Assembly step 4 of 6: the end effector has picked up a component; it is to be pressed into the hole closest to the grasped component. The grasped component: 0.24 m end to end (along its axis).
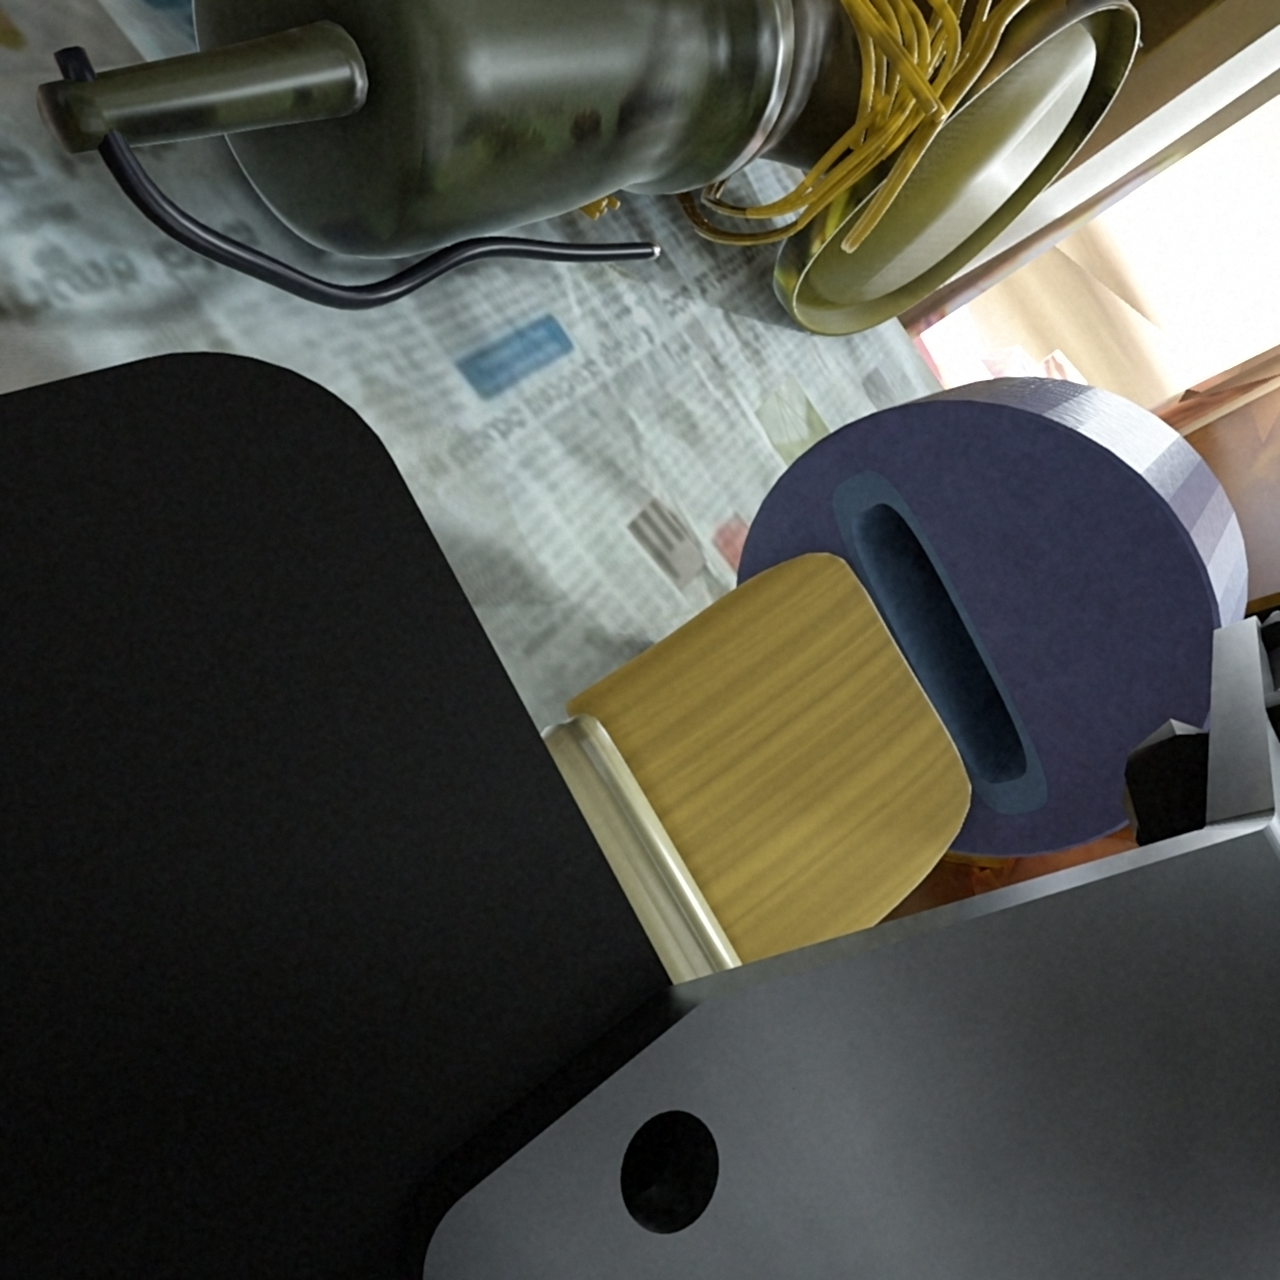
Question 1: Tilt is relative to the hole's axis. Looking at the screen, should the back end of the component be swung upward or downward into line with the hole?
upward
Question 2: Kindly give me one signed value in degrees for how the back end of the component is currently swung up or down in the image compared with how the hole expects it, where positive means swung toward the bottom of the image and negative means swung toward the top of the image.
+14°
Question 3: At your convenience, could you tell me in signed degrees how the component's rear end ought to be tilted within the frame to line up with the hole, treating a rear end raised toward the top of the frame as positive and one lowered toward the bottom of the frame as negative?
+14°
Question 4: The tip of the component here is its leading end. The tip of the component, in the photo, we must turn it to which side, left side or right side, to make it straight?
left
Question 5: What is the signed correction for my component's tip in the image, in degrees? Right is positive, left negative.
-15°
